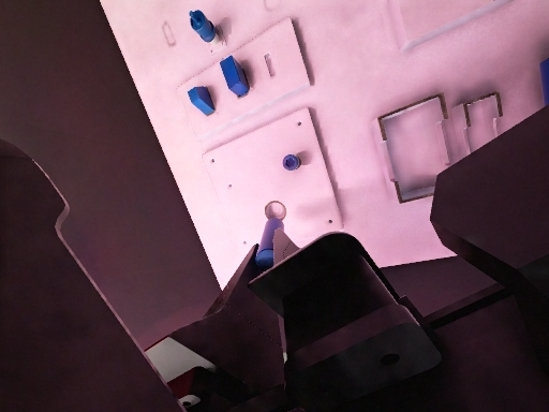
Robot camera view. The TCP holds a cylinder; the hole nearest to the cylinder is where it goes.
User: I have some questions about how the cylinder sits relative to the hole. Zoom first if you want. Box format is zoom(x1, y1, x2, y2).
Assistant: zoom(220, 170, 330, 280)
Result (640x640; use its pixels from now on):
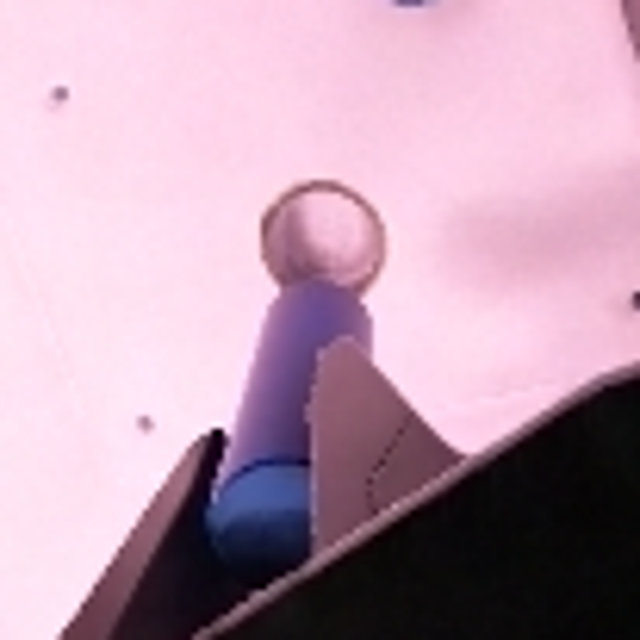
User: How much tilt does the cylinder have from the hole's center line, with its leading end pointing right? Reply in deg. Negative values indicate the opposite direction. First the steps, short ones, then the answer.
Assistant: Leading end at (318, 331)
30 mm back along its center line: (302, 435)
If it were straight, that would be at (249, 419)
The difference has a component of 51.2 px right
At about 8.55 px/mm, that's 51.2 / 8.55 = 6.0 mm
Its tail end leans asin(6.0 / 30) = 12° that way, so its leading end points left
=> -12
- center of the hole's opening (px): (323, 244)
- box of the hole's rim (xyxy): [270, 190, 377, 297]
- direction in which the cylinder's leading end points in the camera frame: [0.06, -0.28, 0.96]
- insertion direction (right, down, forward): [0.26, -0.23, 0.94]
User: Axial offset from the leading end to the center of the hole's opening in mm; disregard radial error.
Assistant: Hard to tell from this far: about 28 to 47 mm. A closer look would help.
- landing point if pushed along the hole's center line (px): (367, 268)
